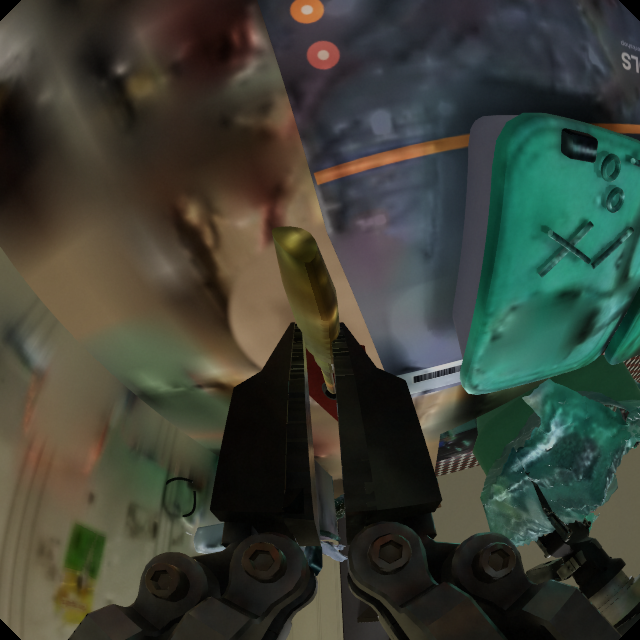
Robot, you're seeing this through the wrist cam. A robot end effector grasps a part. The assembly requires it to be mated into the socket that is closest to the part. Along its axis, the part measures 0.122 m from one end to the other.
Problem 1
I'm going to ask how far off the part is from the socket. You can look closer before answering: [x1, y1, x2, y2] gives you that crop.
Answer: [290, 340, 390, 440]
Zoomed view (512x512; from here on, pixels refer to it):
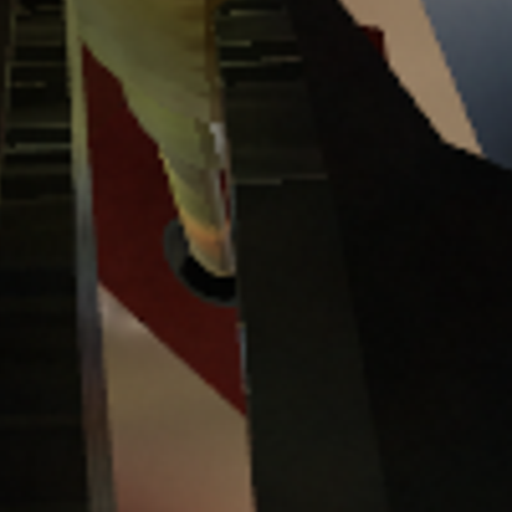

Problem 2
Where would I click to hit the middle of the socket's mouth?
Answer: (209, 258)

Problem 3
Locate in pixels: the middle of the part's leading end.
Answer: (212, 252)

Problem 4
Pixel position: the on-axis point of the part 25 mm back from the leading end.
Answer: (201, 197)

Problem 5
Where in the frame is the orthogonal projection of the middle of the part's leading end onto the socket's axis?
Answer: (209, 256)

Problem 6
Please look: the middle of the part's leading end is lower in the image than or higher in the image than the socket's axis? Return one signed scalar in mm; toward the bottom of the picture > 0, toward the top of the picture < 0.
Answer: 0

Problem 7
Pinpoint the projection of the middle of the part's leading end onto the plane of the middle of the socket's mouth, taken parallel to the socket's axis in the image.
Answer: (212, 254)

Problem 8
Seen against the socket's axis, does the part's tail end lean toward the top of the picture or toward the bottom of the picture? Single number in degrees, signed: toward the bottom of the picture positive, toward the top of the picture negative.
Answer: -6

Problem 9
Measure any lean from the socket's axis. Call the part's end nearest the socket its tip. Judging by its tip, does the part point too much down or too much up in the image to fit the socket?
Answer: down

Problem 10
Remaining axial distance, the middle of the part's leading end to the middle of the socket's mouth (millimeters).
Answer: Can't tell exactly when looking along the axis: probably 0 to 12 mm. A look from the side would settle it.

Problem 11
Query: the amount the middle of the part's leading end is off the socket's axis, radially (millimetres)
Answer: 1
